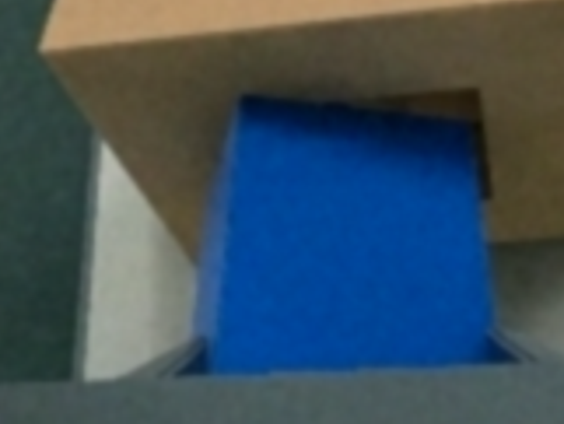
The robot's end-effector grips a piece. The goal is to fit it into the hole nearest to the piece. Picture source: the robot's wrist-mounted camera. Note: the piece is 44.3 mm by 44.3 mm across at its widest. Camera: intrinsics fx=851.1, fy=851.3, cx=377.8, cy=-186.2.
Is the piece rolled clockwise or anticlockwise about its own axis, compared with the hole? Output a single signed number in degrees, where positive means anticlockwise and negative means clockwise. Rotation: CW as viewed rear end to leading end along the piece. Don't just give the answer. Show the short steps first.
Across its leading end, its midline runs from (222,152) to (435,174)
Matched to the hole, that would run from (224,175) to (440,152)
So it's rolled about 24° clockwise
Final answer: -24

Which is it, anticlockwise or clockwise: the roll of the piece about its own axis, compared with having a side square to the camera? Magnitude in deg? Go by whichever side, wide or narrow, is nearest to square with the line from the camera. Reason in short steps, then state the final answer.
Across its leading end, its midline runs from (222,152) to (435,174)
Square to the camera, that would run from (221,165) to (440,163)
So it's rolled about 13° clockwise
Final answer: clockwise, 13°

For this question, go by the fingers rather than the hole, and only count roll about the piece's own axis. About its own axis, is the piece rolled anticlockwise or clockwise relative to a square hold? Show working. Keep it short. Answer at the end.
Across its leading end, its midline runs from (222,152) to (435,174)
Square in the fingers, that would run from (221,166) to (440,162)
So it's rolled about 14° clockwise
Final answer: clockwise

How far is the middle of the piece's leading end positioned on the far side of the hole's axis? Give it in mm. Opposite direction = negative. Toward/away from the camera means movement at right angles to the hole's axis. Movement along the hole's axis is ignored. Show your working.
Leading end at (331,164), hole at (375,158)
Gap along the axis ≈ 0.8 mm
Pushed straight in, it lands at (331,160)
Its miss has a component of 1.7 px further from the camera
Scale that way ≈ 2.43 px/mm
Offset = 1.7 / 2.43 = 0.7 mm
Final answer: 0.7

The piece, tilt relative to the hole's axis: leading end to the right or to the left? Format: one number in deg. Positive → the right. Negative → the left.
-1

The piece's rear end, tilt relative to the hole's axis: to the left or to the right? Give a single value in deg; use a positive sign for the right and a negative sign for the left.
1
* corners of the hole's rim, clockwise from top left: (237,110), (478,86), (493,199), (289,217)
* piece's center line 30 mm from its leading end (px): (330,328)
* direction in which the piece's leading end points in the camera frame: [-0.03, -0.65, 0.76]
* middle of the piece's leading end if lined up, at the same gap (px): (375,162)
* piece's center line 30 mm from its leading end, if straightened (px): (328,329)
